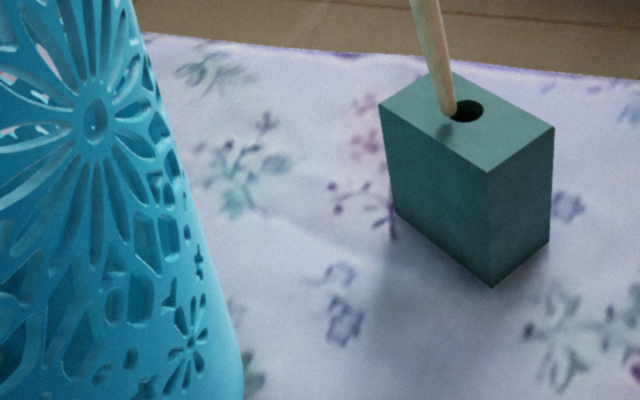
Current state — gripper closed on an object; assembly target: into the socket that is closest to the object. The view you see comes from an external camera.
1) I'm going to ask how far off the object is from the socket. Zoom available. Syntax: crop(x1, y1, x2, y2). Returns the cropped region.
crop(340, 0, 550, 210)
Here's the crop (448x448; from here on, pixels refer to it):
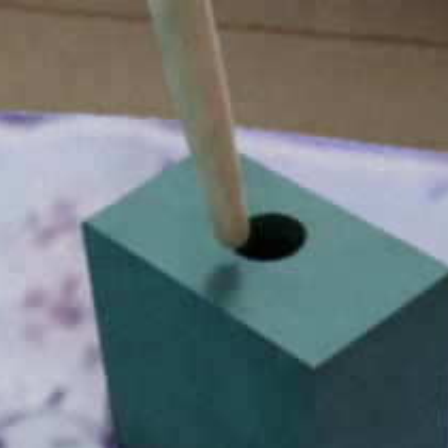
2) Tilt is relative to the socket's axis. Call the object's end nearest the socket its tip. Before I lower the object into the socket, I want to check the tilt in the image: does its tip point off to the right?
Yes
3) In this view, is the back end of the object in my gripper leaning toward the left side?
Yes
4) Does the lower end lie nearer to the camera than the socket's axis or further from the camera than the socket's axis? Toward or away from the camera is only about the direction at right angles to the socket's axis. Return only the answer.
Nearer
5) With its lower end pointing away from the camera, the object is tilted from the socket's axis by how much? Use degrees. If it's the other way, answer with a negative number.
-3
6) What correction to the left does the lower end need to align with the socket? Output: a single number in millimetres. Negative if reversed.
-3.6
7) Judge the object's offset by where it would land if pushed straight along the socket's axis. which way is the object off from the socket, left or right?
left
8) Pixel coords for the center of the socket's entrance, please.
[267, 237]
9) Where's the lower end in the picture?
[234, 240]
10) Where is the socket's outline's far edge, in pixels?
[266, 213]
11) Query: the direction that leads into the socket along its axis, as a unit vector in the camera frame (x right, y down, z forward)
[0.18, 0.70, 0.69]
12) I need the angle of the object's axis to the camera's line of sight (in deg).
54°
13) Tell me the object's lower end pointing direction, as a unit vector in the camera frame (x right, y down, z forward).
[0.29, 0.72, 0.63]
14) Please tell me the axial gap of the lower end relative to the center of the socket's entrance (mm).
2.1 mm
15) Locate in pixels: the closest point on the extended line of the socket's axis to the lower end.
[267, 221]
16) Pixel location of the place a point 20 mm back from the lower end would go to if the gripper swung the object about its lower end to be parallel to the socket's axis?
[221, 82]
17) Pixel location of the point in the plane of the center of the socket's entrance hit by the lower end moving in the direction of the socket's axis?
[235, 256]
